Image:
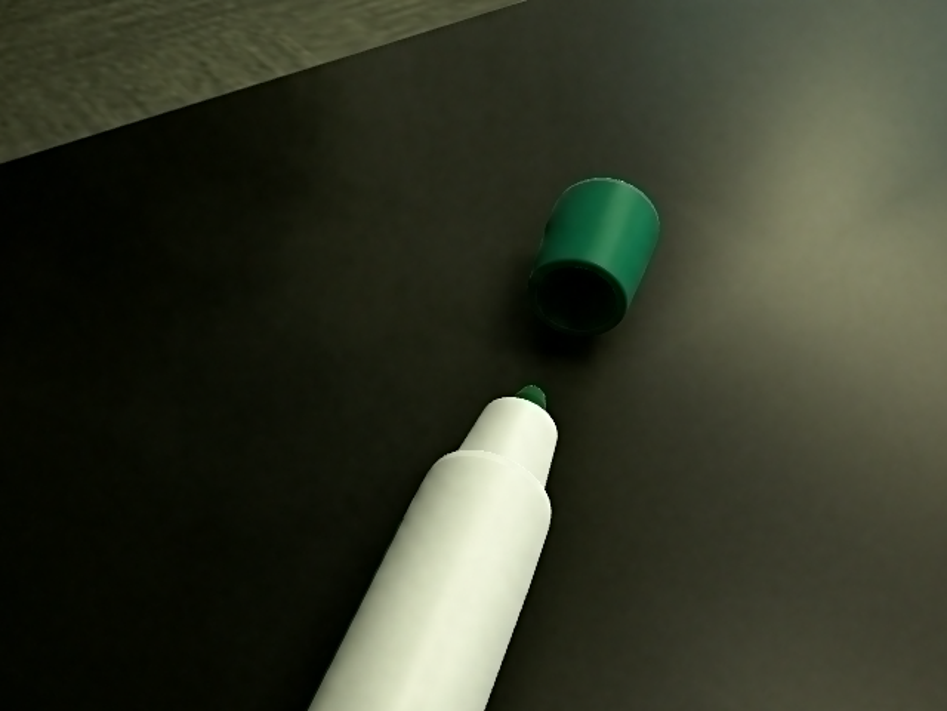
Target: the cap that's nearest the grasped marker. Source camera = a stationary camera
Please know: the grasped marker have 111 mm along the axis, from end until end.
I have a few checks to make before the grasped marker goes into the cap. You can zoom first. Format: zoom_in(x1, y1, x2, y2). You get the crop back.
zoom_in(290, 210, 760, 680)
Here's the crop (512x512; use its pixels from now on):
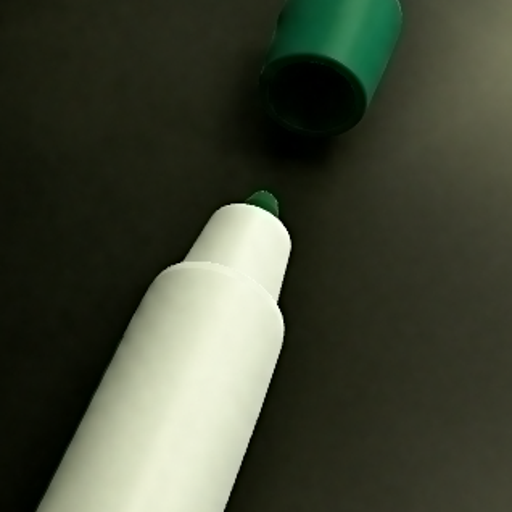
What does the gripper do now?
Tilt the grasped marker's rear end 2° away from the camera, pivoting on its leading end. Move the grasped marker 0.1 cm away from the camera. Then push it straight in.
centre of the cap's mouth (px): (311, 97)
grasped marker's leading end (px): (265, 199)
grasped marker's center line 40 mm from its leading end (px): (162, 437)
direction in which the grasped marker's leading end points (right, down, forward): [0.32, -0.62, 0.72]
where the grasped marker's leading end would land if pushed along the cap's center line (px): (311, 89)
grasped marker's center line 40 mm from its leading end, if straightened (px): (162, 445)
